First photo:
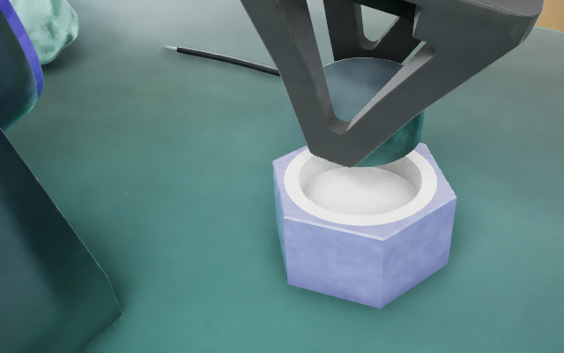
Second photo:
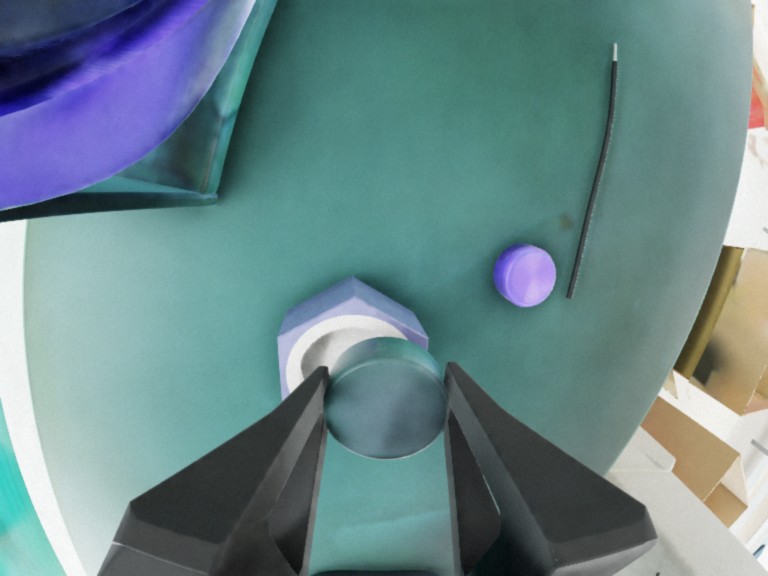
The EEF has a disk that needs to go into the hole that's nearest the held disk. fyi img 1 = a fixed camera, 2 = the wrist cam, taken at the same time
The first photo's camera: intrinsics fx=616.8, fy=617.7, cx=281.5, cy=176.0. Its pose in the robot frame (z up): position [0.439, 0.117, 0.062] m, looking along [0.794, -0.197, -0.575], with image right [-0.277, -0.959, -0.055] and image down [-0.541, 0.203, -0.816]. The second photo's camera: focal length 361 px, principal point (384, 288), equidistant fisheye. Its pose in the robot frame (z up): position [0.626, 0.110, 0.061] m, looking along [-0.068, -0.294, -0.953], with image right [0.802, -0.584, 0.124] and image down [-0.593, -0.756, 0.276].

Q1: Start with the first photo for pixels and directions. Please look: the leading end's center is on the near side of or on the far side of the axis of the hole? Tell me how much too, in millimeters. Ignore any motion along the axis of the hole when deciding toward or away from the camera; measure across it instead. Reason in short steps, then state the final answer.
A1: The first photo: leading end at (362, 128), hole at (359, 176)
The second photo: leading end at (385, 388), hole at (353, 377)
Let g be the gap along the axis, d the offset away from the first photo's camera, and s the offset to the right in the first photo
s ≈ 0.5 mm
In the first photo it looks 15.7 mm out along the axis: 0.82 g + 0.58 d = 15.7
In the second photo it looks 10.5 mm across the axis (right is positive): 0.98 d + 0.19 s = 10.5
Solving: g = 11.6 mm, d = 10.6 mm
=> Far side, 10.6 mm
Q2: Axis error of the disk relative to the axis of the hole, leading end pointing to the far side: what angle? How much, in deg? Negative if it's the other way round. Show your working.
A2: Leading end at (362, 128)
10 mm back along its center line: (362, 103)
If it were straight, that would be at (362, 101)
The difference has a component of 1.9 px to the near side
At about 1.53 px/mm, that's 1.9 / 1.53 = 1.2 mm
Its tail end leans asin(1.2 / 10) = 7° that way, so its leading end points to the far side
=> 7
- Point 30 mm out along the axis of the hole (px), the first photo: (361, 93)
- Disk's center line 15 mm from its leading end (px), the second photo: (385, 414)
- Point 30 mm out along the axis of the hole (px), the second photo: (358, 428)
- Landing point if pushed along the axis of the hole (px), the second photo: (381, 371)
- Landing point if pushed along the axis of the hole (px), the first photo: (361, 158)
